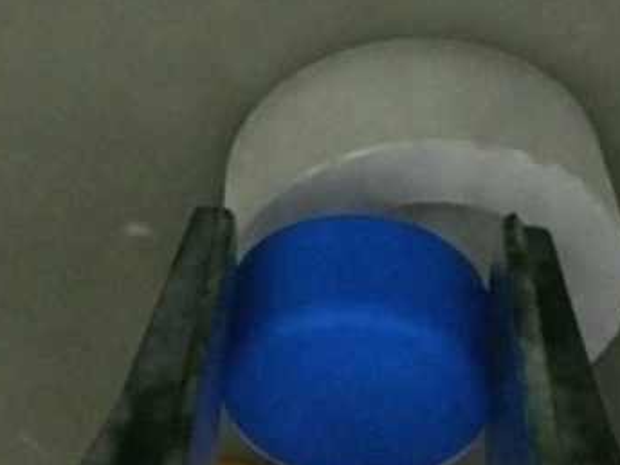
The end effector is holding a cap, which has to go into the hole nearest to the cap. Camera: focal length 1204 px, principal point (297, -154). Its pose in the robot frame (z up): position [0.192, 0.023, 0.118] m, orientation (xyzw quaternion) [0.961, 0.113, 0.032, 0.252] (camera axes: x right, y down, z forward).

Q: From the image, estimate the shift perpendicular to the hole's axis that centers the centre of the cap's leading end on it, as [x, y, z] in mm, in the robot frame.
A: [12.0, -8.3, 0.0]

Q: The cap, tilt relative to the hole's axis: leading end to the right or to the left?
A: right

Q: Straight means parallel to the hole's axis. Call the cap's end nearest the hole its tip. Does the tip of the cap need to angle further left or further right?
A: Further left

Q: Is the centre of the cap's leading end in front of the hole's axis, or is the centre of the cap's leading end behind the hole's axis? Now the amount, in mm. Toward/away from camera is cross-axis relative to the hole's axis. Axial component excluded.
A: in front, 12 mm

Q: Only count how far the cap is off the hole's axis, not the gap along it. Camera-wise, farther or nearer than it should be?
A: Nearer

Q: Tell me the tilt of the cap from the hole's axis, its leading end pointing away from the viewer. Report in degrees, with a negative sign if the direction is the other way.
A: -1

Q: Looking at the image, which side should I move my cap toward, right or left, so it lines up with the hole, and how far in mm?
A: Right, 9 mm

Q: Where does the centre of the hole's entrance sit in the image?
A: (426, 298)

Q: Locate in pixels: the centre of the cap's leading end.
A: (358, 306)

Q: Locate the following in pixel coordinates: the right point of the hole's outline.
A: (559, 288)

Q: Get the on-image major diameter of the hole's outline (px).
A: 266 px

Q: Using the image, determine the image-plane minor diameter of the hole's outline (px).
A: 181 px

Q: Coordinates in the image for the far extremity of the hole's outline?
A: (432, 384)

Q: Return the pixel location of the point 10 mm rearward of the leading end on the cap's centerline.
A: (355, 381)

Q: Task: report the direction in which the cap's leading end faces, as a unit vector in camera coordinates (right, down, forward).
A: [0.07, -0.50, 0.86]

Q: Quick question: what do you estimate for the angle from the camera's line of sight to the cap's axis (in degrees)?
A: 51°

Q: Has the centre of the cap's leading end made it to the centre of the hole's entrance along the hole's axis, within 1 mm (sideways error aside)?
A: no

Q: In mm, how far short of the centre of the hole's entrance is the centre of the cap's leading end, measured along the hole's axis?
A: 10 mm

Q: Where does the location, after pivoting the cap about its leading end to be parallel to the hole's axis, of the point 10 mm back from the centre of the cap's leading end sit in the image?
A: (362, 380)

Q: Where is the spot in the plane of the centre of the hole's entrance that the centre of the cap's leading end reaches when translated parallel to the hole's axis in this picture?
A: (354, 239)

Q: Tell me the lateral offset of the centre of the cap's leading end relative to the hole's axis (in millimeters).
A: 15 mm
